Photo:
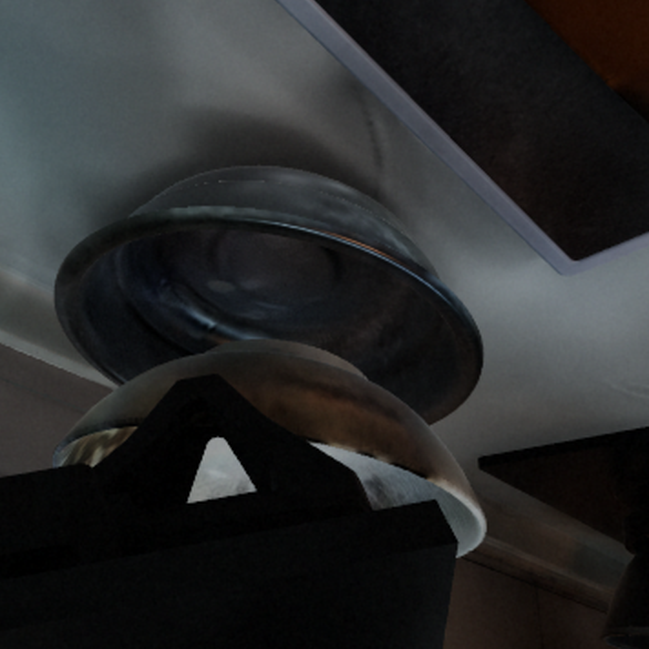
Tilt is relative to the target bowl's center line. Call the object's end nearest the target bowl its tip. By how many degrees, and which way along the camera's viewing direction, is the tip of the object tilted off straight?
3° away from the camera
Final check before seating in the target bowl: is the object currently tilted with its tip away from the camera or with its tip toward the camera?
It is tilted with its tip 3° away from the camera.
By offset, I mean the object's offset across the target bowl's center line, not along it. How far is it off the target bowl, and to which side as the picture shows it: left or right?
13.2 mm to the right
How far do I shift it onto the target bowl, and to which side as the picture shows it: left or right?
13.2 mm to the left
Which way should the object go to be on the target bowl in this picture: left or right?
left
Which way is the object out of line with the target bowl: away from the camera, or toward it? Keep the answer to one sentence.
It is out of line toward the camera.
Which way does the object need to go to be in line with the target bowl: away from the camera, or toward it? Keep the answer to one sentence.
It needs to go away from the camera.
